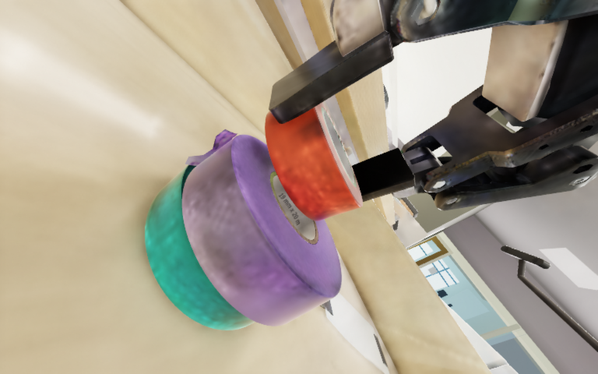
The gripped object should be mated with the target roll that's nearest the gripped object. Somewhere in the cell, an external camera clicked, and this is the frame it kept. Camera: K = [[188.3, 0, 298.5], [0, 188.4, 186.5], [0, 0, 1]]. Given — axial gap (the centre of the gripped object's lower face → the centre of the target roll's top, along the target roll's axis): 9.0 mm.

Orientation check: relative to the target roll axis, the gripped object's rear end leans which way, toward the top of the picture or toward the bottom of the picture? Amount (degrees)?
10.2° down

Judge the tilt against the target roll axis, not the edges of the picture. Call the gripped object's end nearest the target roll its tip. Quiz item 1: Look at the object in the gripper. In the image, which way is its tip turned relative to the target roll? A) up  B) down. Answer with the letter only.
A

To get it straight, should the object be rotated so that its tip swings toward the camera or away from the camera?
Toward the camera

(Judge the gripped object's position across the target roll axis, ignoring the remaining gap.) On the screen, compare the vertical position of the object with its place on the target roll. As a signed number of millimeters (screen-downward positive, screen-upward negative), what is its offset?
-13.4 mm

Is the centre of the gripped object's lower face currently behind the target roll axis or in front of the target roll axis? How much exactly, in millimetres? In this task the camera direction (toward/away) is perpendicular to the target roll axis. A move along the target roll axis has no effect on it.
8.6 mm behind

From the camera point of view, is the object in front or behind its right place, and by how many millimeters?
Behind, 8.6 mm
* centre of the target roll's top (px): [296, 204]
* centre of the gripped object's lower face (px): [300, 165]
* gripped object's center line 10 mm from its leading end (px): [320, 157]
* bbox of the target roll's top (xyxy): [230, 133, 342, 297]
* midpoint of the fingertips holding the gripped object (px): [305, 160]
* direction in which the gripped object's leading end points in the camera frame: [-0.86, 0.35, 0.37]
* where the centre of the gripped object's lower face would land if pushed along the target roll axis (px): [284, 176]
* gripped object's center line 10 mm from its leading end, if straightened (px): [318, 153]
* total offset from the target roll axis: 15.9 mm
